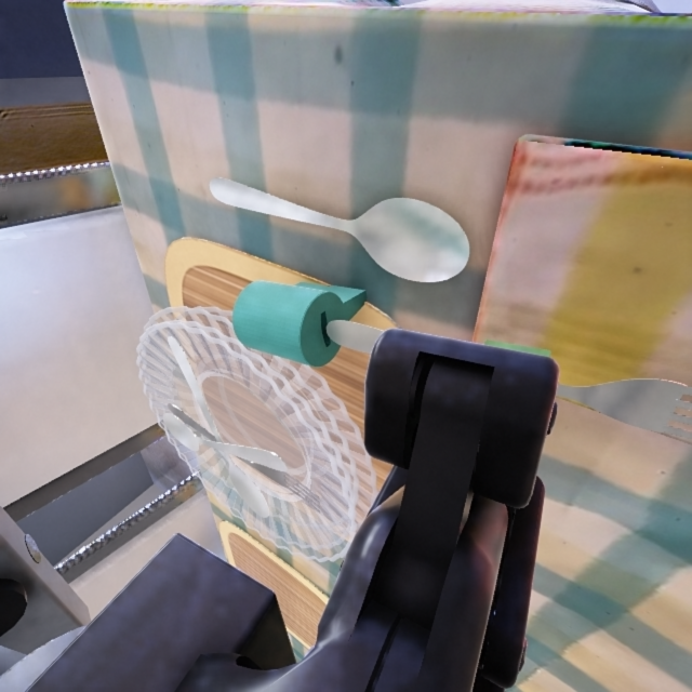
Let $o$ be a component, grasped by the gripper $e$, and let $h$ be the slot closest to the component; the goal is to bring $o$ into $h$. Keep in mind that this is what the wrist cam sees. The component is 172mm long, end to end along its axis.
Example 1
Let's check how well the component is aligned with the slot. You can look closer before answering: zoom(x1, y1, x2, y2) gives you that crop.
zoom(270, 260, 380, 370)
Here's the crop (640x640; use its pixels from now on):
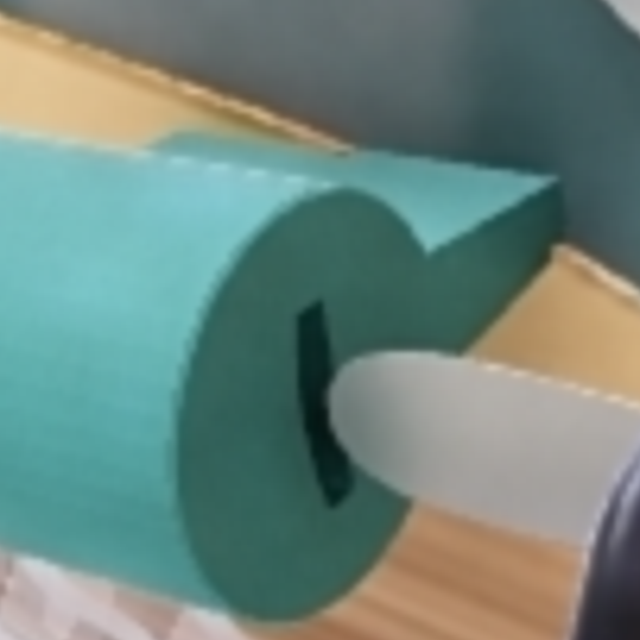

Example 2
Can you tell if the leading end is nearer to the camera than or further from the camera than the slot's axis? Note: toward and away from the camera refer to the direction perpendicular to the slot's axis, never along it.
nearer

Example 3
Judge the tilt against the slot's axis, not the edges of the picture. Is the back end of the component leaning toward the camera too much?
No

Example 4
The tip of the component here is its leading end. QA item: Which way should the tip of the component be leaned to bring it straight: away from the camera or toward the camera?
The tip should be leaned 5° away from the camera.
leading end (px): [330, 409]
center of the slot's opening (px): [321, 409]
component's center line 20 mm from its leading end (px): [543, 458]
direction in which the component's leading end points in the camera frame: [-0.87, -0.21, 0.44]
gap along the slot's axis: 3.0 mm
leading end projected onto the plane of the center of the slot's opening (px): [302, 403]
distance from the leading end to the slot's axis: 3.0 mm
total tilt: 5°
